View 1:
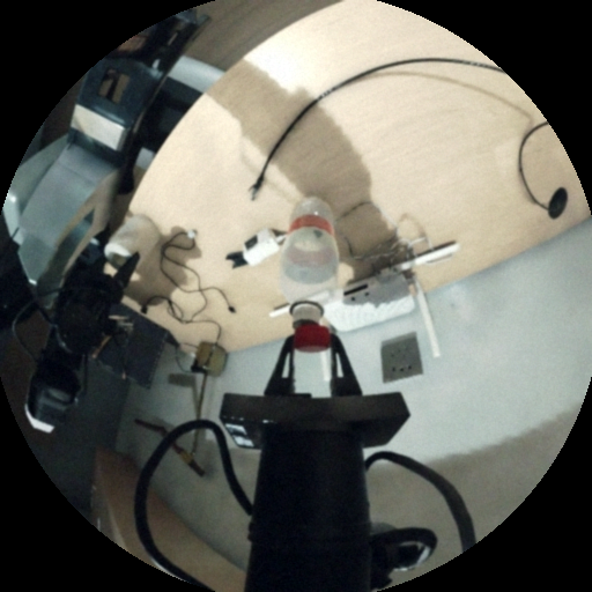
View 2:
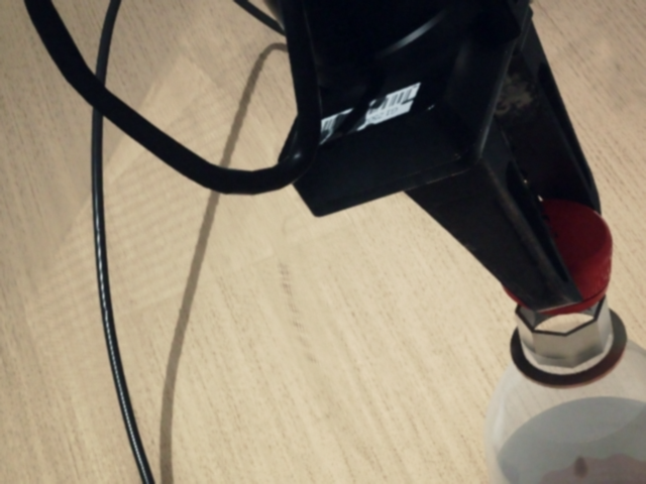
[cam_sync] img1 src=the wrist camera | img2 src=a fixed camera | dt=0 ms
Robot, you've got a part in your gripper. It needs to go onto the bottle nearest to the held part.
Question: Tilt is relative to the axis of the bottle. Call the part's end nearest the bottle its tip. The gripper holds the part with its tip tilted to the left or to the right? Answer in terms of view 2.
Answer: The tip is tilted to the left.

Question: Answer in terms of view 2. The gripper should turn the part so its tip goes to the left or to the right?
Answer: So the tip goes to the right.

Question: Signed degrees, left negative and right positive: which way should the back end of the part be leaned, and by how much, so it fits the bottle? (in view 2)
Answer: -12.1°

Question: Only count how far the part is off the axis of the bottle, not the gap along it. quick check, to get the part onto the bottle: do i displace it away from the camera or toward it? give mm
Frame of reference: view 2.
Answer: toward the camera, 6 mm

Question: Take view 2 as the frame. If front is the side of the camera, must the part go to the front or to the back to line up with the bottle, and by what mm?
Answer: To the front, 6 mm.

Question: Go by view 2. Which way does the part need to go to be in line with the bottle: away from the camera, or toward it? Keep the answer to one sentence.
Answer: It needs to go toward the camera.
